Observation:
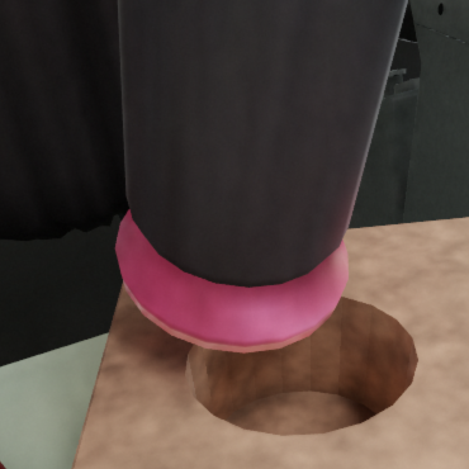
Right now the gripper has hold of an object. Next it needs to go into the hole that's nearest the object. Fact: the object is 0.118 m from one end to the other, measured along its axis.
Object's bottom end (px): (231, 267)
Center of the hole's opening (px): (297, 356)
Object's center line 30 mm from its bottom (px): (259, 95)
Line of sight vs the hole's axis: 52°
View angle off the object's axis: 47°
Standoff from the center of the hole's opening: 13.1 mm
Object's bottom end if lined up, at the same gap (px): (296, 293)
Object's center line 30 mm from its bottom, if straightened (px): (210, 73)
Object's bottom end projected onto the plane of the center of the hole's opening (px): (238, 328)
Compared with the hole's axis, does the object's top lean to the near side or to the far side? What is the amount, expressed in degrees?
Near side, 14°
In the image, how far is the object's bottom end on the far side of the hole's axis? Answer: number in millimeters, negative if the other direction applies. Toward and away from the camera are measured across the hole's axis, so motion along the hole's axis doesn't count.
10.6
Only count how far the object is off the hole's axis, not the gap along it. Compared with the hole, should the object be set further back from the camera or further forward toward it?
Further forward
